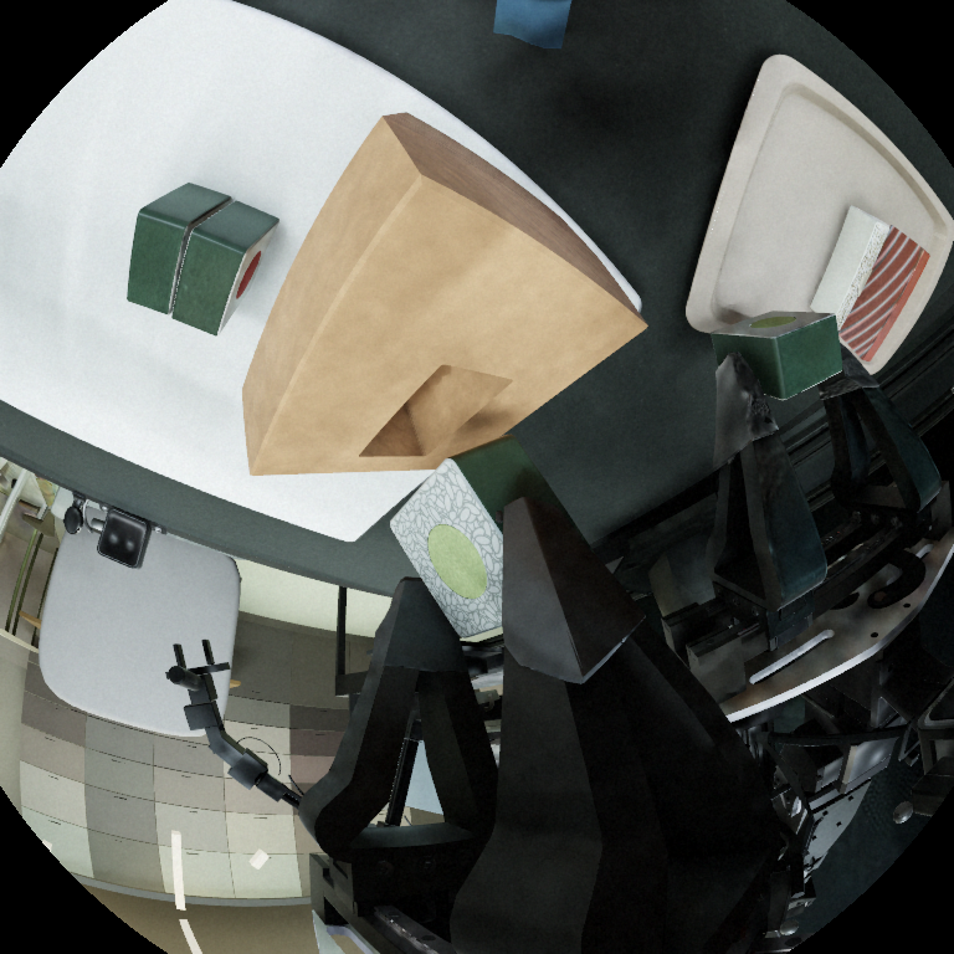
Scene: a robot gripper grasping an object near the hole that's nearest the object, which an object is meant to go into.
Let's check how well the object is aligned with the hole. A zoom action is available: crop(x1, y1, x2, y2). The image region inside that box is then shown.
crop(250, 270, 600, 620)
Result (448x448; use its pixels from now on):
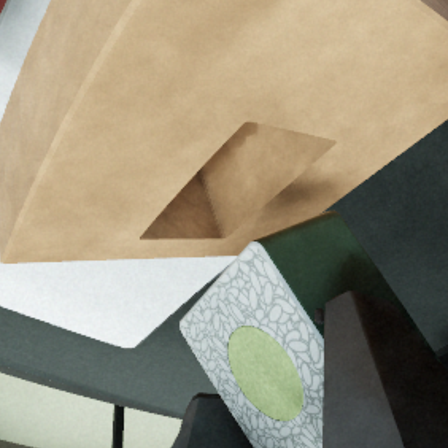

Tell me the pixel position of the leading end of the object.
(249, 268)

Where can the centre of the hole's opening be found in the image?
(233, 191)

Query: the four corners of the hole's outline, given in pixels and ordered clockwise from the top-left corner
(244, 120), (339, 141), (225, 239), (137, 239)

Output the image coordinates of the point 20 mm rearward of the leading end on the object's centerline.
(305, 357)

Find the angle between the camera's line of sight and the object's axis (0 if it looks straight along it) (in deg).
79°

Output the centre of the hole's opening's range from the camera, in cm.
10.3 cm

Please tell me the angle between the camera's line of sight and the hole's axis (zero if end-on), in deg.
63°

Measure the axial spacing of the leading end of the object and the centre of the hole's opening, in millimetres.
16.8 mm

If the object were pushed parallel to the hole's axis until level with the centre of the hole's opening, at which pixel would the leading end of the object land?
(224, 194)

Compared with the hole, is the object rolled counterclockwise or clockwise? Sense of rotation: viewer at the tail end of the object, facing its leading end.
counterclockwise

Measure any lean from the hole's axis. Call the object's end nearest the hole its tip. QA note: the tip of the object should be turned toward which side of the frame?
Right

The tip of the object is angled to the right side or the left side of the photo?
It is angled to the left side.

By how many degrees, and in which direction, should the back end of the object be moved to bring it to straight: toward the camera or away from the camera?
7°, toward the camera

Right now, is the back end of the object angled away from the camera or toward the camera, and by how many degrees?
Away from the camera, 7 degrees

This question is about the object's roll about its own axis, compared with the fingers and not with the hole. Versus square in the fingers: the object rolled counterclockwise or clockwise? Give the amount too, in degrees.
counterclockwise, 10°

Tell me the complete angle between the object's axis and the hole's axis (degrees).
14°
